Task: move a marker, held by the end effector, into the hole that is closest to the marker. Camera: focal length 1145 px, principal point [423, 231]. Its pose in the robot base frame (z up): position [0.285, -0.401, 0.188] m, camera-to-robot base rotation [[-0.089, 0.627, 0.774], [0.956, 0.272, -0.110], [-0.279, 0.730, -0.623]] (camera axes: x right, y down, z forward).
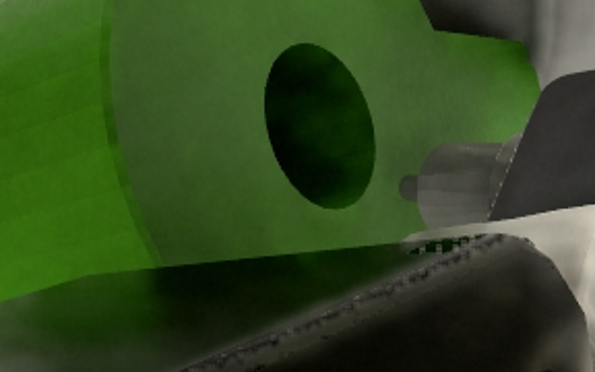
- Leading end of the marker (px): [401, 187]
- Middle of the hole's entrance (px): [323, 126]
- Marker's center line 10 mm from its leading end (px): [475, 191]
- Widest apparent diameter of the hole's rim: 171 px
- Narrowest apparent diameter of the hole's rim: 104 px
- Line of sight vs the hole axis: 52 degrees
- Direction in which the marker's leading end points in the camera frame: [-0.73, -0.07, 0.68]
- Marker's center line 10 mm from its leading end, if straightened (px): [482, 168]

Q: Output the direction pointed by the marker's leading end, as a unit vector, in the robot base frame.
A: [0.55, -0.79, -0.26]

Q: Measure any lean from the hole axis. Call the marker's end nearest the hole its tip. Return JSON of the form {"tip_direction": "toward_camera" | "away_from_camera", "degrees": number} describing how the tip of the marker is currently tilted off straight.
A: {"tip_direction": "away_from_camera", "degrees": 11}

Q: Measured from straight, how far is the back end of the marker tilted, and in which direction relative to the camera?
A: 11°, toward the camera

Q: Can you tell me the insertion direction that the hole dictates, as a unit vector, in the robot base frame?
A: [0.61, -0.79, 0.00]

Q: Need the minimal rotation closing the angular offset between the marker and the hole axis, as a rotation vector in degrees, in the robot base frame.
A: [-12, -9, 3]

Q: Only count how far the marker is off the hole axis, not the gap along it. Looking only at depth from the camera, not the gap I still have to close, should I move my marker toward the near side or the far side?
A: Toward the near side.

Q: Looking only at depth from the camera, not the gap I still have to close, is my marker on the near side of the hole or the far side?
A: It's on the far side.
